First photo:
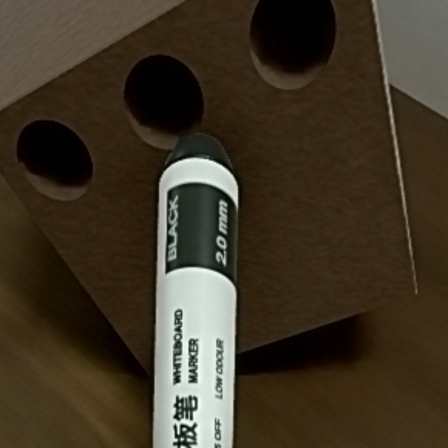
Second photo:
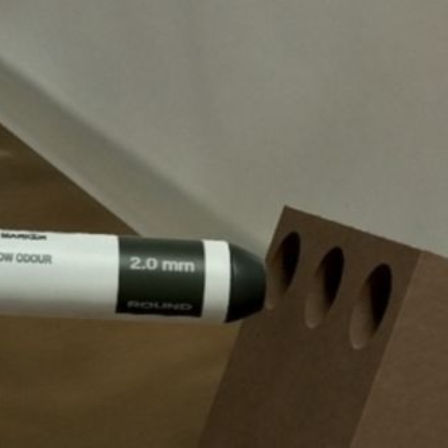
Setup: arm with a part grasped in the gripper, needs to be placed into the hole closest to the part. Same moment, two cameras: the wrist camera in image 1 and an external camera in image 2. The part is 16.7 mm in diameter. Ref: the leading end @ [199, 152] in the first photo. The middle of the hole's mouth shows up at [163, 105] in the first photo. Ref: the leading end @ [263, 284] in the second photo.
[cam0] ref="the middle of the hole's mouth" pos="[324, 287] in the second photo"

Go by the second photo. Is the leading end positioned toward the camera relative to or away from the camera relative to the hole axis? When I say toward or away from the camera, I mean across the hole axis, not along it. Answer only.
toward
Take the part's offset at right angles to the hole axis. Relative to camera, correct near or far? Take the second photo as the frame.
Far
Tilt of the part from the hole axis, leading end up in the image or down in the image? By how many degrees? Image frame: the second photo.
17° up
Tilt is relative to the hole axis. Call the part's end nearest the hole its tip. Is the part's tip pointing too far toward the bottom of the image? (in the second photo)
No
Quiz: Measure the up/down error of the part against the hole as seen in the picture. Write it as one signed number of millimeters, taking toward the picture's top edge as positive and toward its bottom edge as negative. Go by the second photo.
-4 mm
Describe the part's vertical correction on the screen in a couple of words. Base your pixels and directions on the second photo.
Move it up
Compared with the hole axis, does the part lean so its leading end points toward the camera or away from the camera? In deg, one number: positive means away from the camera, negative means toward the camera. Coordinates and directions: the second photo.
-9
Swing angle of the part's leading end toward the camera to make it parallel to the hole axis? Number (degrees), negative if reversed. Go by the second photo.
-9
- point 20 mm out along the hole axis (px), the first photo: [160, 167]
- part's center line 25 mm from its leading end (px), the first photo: [196, 270]
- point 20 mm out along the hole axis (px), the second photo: [235, 255]
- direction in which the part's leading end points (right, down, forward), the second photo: [0.99, 0.04, 0.15]
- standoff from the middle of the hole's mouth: 15 mm
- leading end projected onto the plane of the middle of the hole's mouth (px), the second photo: [329, 308]
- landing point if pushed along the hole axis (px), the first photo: [200, 107]
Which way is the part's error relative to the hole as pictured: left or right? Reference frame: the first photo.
Right
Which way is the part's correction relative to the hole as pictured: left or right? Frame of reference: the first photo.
Left
